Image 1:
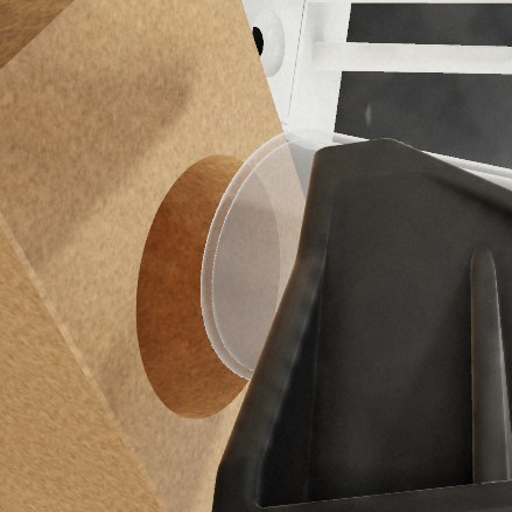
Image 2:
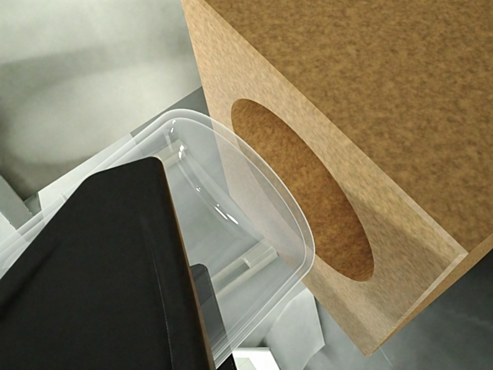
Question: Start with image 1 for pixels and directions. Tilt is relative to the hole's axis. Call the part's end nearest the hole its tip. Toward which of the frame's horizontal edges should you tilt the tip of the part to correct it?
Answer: Toward the bottom edge
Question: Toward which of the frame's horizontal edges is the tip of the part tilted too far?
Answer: Toward the top edge
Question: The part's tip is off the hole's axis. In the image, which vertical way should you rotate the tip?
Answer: Down
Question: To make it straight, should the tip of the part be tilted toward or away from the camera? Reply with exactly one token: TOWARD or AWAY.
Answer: TOWARD
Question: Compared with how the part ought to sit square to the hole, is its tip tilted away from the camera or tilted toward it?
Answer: Away from the camera
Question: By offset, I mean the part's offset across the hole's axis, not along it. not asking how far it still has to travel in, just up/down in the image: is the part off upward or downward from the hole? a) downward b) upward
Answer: b
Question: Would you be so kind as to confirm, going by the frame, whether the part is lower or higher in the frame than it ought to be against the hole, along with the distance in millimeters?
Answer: Higher, 7 mm
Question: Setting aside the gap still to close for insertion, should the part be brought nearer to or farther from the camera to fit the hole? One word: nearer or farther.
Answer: nearer
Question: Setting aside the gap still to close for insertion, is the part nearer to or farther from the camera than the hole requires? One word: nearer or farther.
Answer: farther
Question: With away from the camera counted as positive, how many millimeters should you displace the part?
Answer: -5 mm
